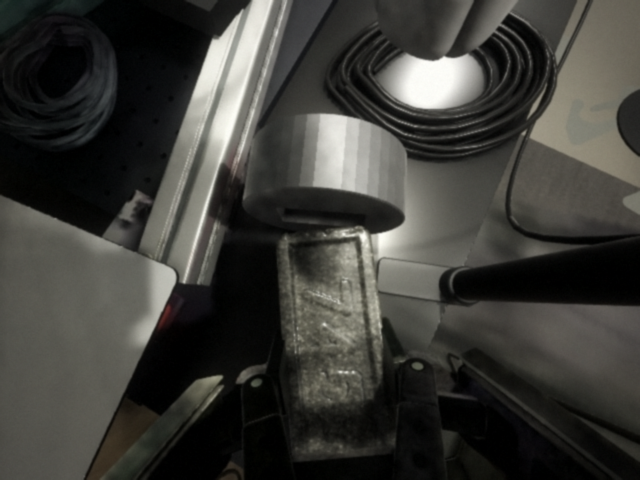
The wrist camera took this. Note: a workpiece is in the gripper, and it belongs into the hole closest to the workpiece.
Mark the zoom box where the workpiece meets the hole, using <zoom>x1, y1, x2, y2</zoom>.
<zoom>140, 100, 490, 450</zoom>
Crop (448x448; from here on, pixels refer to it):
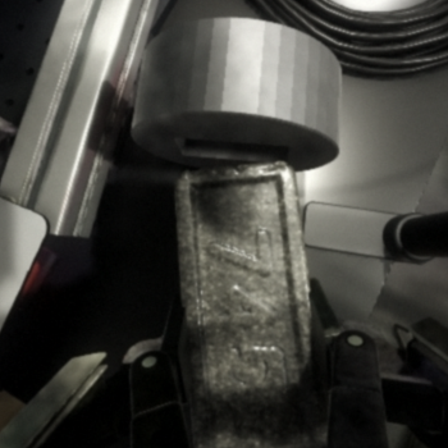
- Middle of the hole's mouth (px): (234, 151)
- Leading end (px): (233, 169)
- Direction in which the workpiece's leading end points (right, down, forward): [-0.10, -0.97, 0.20]
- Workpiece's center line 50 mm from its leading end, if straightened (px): (222, 284)
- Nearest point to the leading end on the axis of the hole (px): (232, 170)
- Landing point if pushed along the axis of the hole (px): (235, 150)
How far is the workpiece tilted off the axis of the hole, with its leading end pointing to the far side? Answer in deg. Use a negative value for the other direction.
0
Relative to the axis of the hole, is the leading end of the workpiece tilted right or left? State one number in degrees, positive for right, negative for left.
-11
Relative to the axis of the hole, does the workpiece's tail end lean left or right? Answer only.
Right
